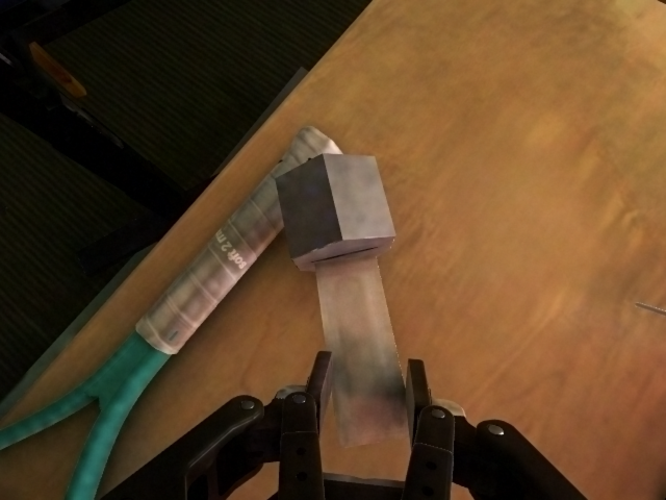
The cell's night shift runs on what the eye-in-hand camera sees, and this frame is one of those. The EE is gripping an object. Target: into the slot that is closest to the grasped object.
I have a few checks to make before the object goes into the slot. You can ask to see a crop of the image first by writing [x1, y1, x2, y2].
[160, 150, 510, 500]
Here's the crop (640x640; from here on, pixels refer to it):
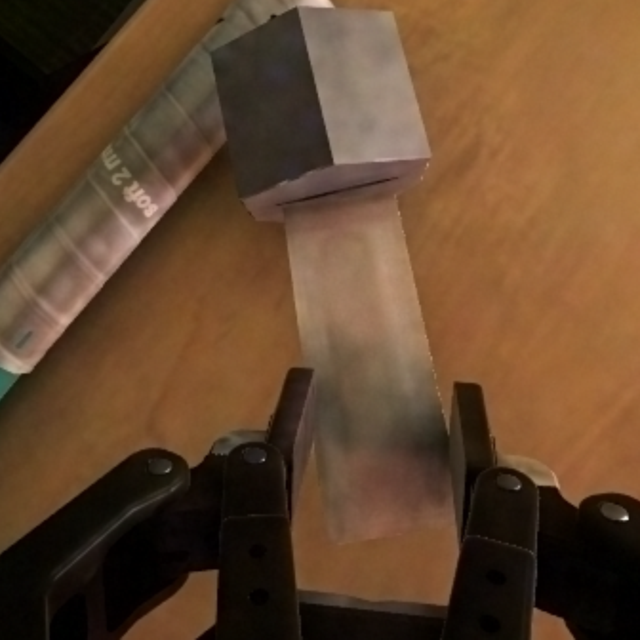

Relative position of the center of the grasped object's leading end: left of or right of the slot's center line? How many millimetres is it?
0.1 mm left

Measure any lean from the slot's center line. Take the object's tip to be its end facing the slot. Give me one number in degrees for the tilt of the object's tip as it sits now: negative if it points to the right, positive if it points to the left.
-2.8°

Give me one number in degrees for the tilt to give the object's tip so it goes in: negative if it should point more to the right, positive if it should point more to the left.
+2.8°

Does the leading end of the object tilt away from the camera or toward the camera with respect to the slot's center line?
Away

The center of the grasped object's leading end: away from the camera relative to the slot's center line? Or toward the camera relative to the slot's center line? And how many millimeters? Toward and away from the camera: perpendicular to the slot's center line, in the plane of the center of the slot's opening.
Hard to tell from this view: somewhere between 8.0 mm toward and 4.0 mm away. A closer look or another angle would help.

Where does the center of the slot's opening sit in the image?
(336, 191)

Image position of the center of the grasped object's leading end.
(338, 199)

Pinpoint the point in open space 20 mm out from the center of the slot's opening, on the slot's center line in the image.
(351, 252)

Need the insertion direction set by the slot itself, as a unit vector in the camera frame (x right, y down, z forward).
[-0.21, -0.95, 0.24]

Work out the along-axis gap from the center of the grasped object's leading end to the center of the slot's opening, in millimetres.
2.5

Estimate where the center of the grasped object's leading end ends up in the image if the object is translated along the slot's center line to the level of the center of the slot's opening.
(336, 191)

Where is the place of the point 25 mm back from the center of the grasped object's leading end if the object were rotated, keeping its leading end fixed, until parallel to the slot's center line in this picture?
(356, 276)
